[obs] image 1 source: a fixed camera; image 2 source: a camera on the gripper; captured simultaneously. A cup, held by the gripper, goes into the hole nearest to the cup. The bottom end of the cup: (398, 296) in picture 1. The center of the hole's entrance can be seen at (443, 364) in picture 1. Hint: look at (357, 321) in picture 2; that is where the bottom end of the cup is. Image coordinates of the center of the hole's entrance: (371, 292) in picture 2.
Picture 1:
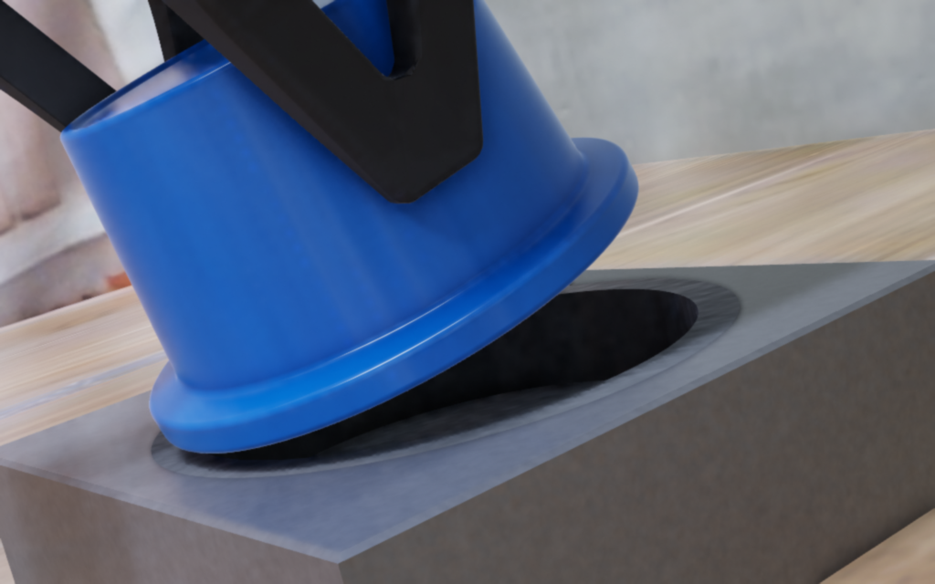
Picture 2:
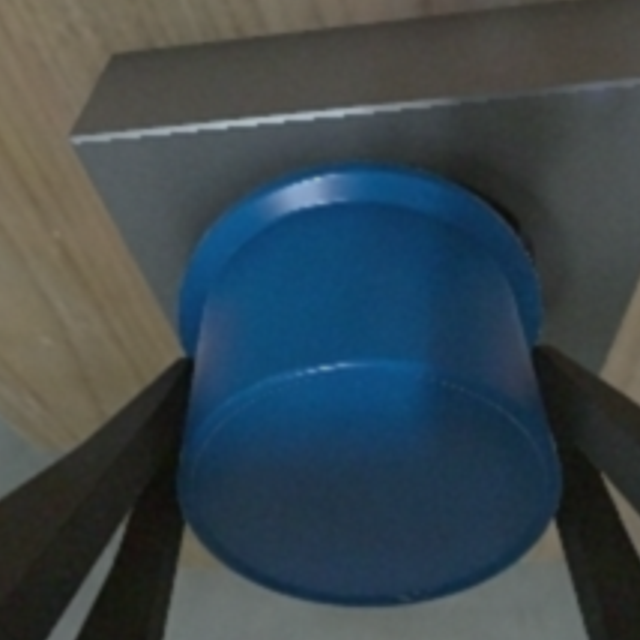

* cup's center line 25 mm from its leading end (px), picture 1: (319, 155)
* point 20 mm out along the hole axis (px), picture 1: (413, 244)
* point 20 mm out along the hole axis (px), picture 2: (376, 361)
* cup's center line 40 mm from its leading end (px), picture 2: (365, 473)
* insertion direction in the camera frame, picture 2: [0.01, -0.70, 0.71]
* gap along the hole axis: 13.7 mm
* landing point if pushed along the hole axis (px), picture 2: (354, 275)
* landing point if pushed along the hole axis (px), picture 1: (420, 380)

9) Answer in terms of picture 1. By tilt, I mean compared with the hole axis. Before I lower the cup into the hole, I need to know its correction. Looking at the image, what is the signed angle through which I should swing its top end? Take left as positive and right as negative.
-14°

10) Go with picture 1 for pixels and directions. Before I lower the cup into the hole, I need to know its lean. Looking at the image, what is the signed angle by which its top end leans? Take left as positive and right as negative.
14°

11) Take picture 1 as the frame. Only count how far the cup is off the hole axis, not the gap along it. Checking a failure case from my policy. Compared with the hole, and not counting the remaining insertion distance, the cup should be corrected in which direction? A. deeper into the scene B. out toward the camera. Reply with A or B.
A

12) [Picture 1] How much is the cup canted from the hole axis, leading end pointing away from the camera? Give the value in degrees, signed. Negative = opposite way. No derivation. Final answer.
8

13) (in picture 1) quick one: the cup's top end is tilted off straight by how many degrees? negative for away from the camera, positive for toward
+8°

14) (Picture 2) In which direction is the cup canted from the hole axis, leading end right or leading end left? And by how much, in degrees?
left, 1°

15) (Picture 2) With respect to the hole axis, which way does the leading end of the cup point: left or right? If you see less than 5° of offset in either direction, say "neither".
neither

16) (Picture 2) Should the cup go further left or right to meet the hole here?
right

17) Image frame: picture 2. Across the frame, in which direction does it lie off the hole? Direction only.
left
